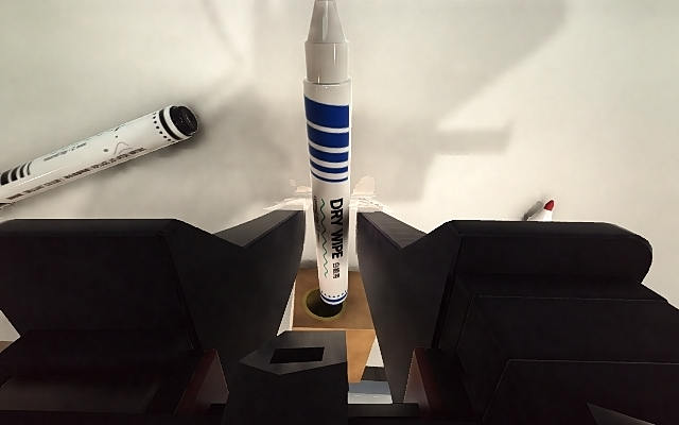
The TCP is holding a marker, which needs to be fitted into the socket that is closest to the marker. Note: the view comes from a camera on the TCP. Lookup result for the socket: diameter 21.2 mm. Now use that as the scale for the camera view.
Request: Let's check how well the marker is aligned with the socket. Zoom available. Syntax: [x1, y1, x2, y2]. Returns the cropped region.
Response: [260, 200, 410, 350]
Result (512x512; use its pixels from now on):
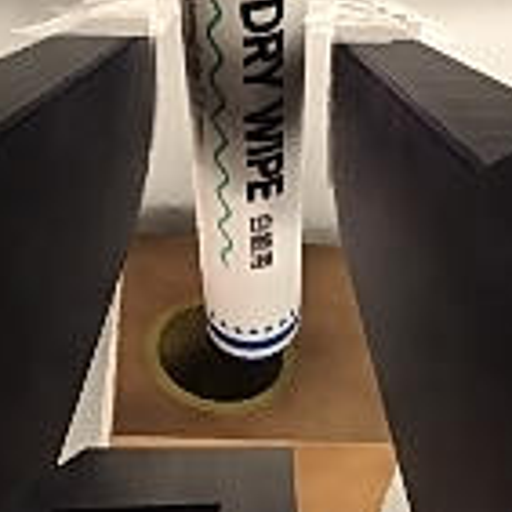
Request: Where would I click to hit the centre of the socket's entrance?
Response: (220, 350)
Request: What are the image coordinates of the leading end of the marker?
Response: (253, 332)
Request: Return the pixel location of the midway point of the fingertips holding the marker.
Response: (246, 34)
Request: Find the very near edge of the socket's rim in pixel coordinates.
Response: (209, 400)
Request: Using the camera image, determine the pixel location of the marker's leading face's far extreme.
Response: (258, 300)
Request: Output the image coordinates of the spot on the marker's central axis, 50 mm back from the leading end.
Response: (246, 113)
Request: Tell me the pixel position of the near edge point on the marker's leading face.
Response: (248, 366)
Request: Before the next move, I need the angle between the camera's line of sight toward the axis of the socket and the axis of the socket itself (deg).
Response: 45°
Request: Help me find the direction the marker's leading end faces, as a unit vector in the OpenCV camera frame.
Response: [0.00, 0.78, 0.63]
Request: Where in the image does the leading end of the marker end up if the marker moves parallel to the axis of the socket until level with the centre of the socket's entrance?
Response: (249, 352)
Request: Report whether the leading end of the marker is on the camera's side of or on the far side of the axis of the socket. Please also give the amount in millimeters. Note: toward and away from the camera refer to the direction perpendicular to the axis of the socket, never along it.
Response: Far side, 0.9 mm
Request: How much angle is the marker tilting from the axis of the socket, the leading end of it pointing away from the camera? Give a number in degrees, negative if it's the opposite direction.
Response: +14
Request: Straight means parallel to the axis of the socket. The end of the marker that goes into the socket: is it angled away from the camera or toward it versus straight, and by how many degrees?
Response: Away from the camera, 14°
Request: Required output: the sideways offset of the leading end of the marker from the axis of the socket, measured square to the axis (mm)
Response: 4.8 mm
